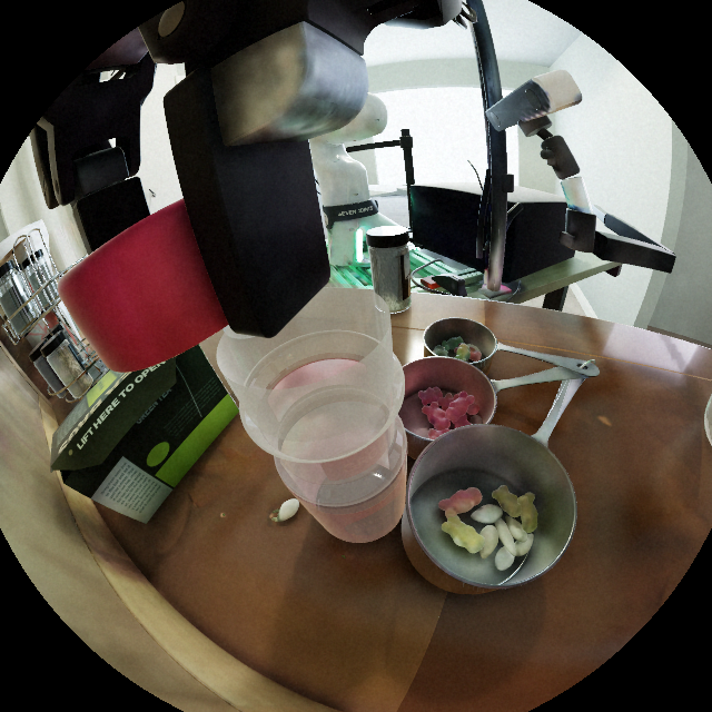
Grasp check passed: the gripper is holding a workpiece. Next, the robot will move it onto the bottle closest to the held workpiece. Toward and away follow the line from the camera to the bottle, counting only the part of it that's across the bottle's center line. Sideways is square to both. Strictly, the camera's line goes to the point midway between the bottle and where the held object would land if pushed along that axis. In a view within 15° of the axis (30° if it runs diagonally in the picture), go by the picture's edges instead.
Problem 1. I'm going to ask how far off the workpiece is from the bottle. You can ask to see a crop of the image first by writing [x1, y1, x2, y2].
[30, 110, 460, 540]
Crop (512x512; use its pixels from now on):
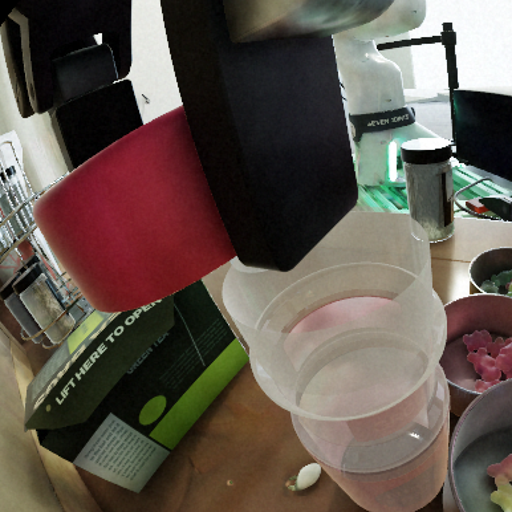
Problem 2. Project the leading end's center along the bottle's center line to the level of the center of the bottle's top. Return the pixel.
x=256, y=338
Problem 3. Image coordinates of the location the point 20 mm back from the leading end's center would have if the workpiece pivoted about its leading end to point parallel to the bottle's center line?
x=157, y=118
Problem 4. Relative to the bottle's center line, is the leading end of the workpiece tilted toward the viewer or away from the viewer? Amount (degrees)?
away, 3 deg
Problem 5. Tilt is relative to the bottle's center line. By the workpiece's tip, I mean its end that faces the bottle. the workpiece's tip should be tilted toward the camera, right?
yes
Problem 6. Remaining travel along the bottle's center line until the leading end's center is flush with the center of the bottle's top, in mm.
35.5 mm
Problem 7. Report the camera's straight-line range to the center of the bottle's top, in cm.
8.0 cm
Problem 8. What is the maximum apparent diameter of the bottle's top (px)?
198 px
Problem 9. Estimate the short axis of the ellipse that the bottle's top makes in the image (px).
138 px
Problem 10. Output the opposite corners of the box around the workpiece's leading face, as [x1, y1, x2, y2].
[88, 152, 319, 313]
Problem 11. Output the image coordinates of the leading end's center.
x=193, y=212
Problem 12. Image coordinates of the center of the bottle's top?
x=340, y=316
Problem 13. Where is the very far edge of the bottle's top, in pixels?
x=310, y=270
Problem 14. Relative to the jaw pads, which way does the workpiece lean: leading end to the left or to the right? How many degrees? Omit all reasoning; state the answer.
0 deg
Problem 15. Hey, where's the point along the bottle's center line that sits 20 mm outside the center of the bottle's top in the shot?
x=319, y=247
